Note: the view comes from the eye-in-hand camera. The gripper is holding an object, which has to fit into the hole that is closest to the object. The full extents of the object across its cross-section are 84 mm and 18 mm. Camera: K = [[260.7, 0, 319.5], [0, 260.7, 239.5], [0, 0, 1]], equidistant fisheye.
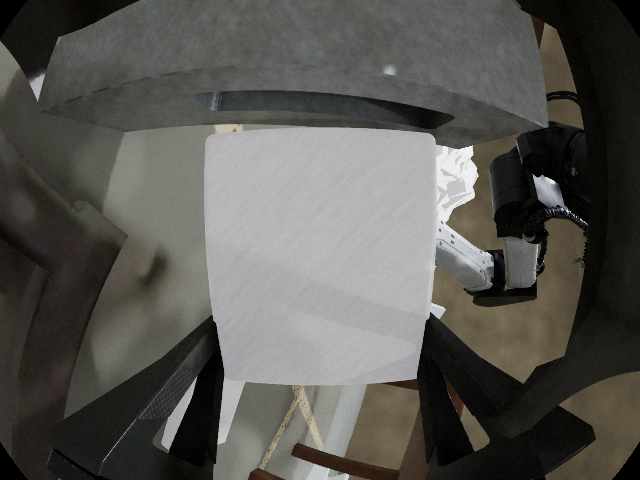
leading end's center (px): (320, 132)
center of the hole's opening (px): (322, 104)
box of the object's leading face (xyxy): [204, 132, 435, 143]
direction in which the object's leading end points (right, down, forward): [0.00, -0.99, -0.12]
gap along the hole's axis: 7.8 mm
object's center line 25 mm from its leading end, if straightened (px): (314, 199)
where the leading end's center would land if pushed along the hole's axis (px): (322, 113)
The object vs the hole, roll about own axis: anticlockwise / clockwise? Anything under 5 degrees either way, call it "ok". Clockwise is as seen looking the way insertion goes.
ok
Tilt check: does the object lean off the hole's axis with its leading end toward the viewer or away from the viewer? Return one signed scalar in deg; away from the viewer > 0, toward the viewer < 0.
3.5
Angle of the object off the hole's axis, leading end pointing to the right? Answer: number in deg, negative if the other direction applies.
-5.3
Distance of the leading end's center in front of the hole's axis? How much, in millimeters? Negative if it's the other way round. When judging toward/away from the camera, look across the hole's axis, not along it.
-10.2
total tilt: 6.3 degrees
